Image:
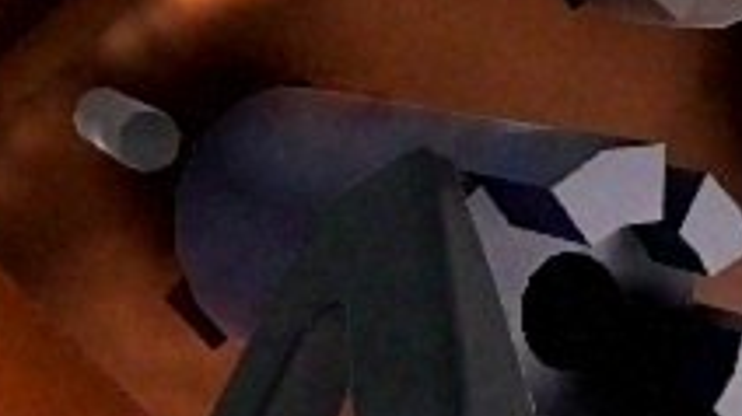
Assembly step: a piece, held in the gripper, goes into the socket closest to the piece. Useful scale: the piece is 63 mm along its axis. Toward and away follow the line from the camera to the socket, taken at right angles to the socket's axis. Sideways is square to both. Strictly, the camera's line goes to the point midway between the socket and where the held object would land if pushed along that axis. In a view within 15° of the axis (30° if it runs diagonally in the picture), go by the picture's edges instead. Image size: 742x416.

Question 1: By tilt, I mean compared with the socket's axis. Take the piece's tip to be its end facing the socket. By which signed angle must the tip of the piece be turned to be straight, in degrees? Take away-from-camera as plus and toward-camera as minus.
+8.9°
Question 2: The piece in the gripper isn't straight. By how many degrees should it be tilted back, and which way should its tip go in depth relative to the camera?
8.9°, tip away from the camera
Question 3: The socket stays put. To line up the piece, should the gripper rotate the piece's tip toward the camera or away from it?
Rotate the tip 8.9° away from the camera.
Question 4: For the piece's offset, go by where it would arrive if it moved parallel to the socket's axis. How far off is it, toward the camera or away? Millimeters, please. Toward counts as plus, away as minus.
+2.6 mm
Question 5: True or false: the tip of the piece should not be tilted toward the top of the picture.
False
